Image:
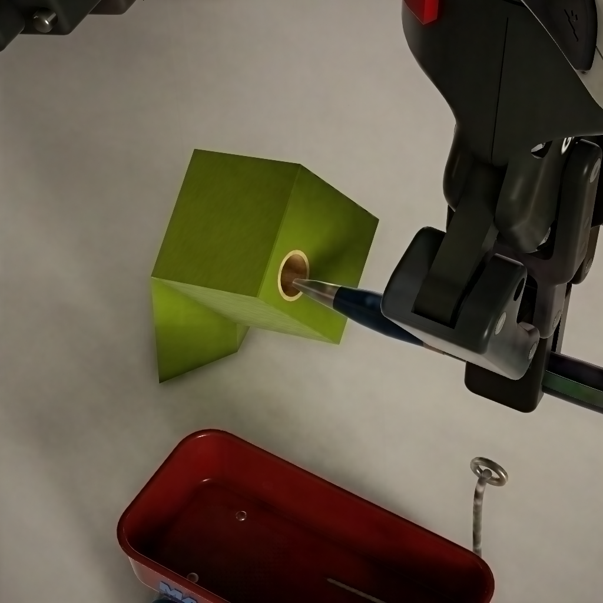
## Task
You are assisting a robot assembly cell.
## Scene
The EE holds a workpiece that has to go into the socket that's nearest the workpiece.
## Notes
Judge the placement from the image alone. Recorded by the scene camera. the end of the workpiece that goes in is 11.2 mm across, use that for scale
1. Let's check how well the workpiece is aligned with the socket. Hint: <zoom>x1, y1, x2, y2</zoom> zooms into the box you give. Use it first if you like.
<zoom>260, 190, 400, 330</zoom>
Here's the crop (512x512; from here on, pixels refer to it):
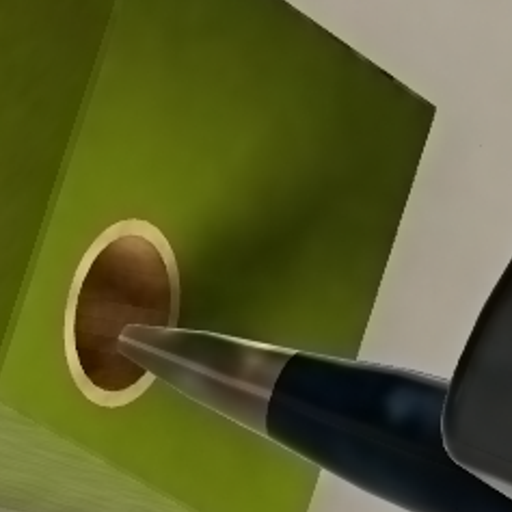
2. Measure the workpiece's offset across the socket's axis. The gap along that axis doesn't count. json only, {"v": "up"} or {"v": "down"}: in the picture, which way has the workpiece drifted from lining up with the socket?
{"v": "down"}
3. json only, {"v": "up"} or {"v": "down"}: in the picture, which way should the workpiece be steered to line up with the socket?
{"v": "up"}
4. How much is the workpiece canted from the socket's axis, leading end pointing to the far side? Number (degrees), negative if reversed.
-13
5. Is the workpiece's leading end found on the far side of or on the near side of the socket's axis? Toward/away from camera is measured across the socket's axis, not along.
Near side
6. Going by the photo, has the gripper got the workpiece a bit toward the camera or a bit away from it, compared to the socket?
A bit toward the camera, 2 mm.
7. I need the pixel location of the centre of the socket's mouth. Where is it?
[122, 313]
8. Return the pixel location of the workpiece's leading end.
[124, 338]
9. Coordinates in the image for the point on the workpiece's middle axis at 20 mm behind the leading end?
[344, 415]
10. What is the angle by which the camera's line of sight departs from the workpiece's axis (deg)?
67°
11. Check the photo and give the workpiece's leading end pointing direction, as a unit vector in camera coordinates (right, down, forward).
[-0.87, -0.31, 0.38]
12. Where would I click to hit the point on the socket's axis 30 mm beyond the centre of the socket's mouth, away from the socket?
[427, 370]
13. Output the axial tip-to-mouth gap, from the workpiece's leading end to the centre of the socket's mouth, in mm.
2 mm
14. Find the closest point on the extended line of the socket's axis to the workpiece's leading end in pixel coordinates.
[140, 316]
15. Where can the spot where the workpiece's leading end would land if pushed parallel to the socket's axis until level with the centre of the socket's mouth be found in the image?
[106, 334]
